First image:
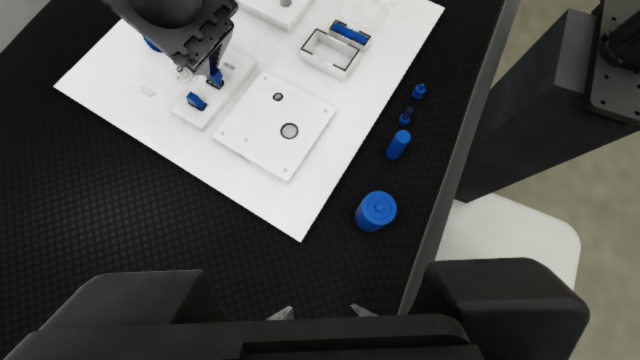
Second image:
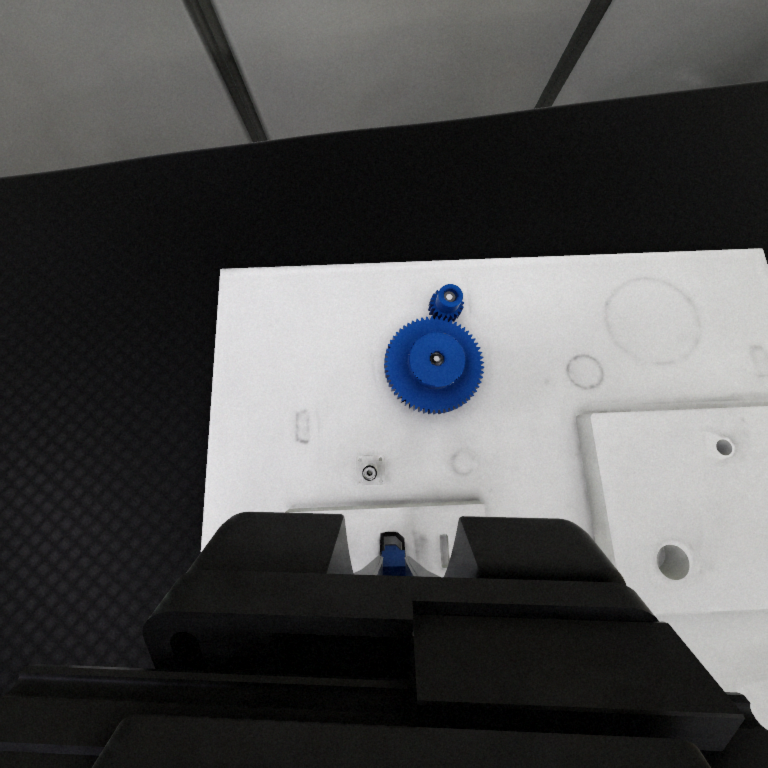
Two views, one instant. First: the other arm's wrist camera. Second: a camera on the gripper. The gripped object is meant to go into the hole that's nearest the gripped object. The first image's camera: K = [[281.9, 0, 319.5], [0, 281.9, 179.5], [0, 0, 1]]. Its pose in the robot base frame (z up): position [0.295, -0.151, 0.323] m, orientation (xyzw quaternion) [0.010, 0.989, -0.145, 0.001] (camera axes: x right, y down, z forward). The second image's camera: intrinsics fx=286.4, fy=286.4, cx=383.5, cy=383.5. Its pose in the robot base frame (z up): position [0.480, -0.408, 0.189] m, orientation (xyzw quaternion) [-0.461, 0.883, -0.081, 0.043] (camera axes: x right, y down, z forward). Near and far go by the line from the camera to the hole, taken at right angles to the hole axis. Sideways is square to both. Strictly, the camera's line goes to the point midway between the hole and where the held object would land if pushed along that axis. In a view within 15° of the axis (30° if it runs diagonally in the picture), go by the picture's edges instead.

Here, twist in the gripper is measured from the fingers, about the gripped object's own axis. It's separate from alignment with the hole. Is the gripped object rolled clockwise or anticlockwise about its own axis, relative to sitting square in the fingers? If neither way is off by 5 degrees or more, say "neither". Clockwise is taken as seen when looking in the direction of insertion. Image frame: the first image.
neither
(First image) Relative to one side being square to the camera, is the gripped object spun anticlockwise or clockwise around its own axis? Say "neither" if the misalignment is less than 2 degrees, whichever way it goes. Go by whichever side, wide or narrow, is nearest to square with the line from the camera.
anticlockwise
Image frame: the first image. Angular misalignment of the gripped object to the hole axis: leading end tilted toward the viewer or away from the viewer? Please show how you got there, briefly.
If it were straight, the gripped object would be seen about 40° from end-on
It's seen about 35° from end-on
Its tail end leans 40 - 35 = 5° toward the viewer, so its leading end points away from the viewer
Answer: away
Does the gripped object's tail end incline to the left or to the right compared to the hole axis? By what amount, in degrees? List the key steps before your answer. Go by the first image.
Leading end at (215, 80)
20 mm back along its center line: (210, 71)
If it were straight, that would be at (209, 70)
The difference has a component of 0.3 px to the right
At about 0.85 px/mm, that's 0.3 / 0.85 = 0.4 mm
Its tail end leans asin(0.4 / 20) = 1° that way, so its leading end points to the left
Answer: right, 1 degree
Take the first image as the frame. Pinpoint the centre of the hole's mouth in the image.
(215, 81)
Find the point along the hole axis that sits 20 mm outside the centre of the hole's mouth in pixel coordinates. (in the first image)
(209, 71)
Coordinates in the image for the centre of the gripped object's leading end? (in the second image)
(393, 561)
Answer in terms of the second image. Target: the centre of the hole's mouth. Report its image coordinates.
(393, 554)
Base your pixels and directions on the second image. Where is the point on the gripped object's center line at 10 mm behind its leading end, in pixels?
(393, 571)
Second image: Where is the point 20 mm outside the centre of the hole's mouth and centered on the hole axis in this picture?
(394, 570)
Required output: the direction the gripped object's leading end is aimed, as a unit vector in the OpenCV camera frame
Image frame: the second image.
[0.03, 0.08, 1.00]
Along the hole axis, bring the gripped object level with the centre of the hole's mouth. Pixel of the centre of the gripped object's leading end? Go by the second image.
(393, 557)
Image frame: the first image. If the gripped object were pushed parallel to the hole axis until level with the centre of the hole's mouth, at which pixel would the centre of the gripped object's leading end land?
(216, 82)
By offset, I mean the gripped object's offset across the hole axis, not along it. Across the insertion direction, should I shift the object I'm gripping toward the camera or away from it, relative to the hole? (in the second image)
I should shift it toward the camera.
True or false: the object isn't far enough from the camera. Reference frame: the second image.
False
